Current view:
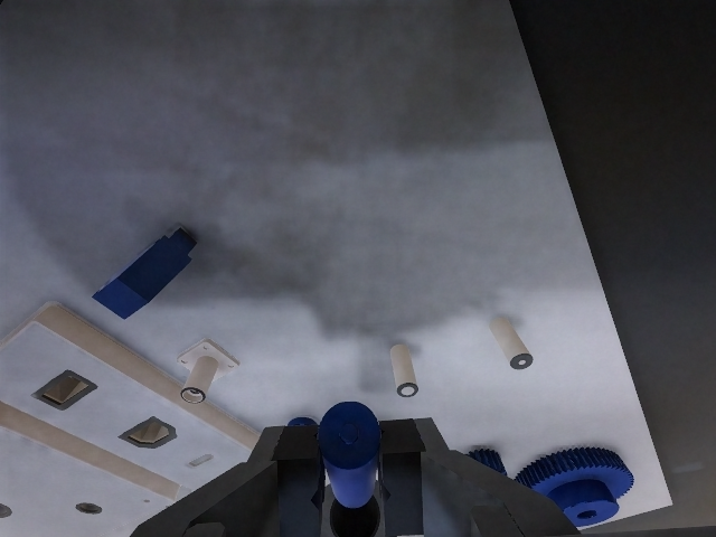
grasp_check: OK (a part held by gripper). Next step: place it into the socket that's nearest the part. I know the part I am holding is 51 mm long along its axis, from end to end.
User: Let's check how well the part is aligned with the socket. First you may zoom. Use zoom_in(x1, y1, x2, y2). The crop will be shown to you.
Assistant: zoom_in(230, 297, 470, 537)
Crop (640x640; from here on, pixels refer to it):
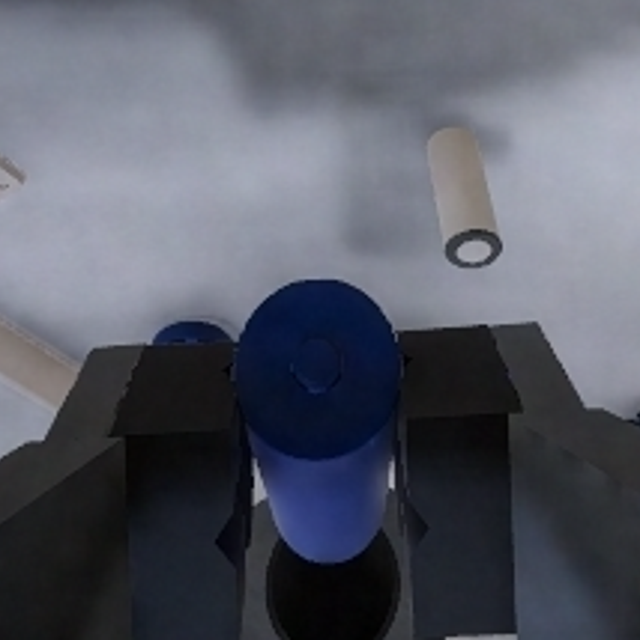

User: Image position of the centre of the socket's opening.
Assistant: x=332, y=580

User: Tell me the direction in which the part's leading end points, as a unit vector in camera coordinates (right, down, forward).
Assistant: [0.01, 0.70, 0.71]

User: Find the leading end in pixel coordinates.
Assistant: x=328, y=492

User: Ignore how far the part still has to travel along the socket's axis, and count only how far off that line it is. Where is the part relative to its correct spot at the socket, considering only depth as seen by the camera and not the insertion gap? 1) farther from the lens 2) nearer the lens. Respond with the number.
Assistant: 1

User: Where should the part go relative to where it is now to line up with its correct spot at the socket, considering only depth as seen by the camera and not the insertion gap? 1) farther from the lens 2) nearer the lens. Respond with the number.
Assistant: 2

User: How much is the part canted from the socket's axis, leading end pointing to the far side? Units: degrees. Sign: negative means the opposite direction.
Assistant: 14

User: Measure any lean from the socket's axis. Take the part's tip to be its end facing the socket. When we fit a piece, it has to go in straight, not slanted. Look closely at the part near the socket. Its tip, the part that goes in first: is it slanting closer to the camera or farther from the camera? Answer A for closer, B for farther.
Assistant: B

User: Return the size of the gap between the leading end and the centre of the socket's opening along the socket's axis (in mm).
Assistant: 15

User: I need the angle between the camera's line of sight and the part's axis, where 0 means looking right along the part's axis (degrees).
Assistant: 11

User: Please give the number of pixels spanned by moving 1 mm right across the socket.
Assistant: 7.6

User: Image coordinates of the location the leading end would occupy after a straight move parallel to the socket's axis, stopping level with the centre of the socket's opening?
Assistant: x=333, y=545

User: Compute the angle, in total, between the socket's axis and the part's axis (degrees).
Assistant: 14
